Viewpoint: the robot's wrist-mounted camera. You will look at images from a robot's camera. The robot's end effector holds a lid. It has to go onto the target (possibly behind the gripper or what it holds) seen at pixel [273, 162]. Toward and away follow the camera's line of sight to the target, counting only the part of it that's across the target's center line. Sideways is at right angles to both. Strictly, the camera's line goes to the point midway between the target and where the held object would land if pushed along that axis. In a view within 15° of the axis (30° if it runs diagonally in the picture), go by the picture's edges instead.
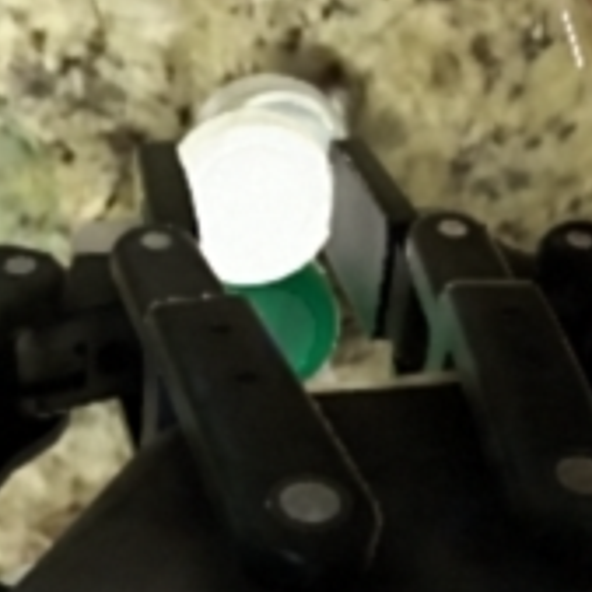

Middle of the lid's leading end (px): [247, 191]
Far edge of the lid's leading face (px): [278, 259]
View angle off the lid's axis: 24.9 degrees
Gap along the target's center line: 7.8 mm
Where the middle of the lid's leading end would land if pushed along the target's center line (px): [241, 177]
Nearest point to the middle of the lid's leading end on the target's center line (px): [280, 175]
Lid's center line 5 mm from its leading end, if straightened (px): [251, 200]
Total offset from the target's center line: 6.8 mm
